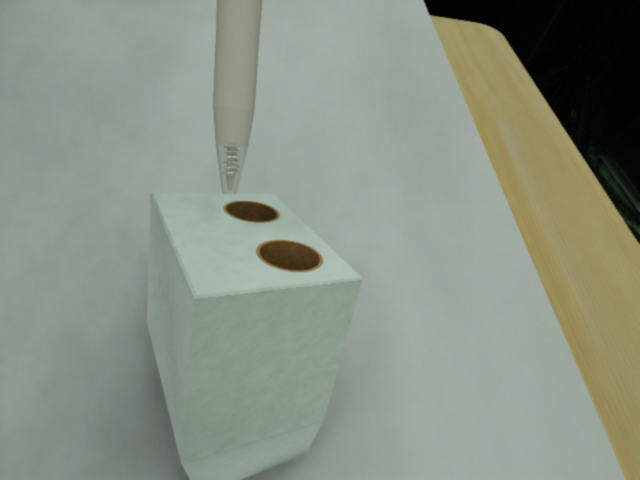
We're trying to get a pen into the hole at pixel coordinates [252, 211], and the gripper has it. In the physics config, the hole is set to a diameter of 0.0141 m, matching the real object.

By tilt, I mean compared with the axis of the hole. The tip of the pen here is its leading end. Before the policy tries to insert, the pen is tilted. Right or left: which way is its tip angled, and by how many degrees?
Right, 3 degrees
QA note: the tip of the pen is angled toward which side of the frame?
Right
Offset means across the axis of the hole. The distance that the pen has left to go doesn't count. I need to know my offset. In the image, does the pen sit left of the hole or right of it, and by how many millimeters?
Left of it, 6 mm
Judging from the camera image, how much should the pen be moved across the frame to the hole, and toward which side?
6 mm toward the right
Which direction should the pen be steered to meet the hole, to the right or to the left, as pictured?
It should be steered to the right.
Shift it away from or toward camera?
Away
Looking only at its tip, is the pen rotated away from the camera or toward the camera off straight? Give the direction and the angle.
Toward the camera, 9°
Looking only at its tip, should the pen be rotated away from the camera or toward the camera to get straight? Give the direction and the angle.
Away from the camera, 9°
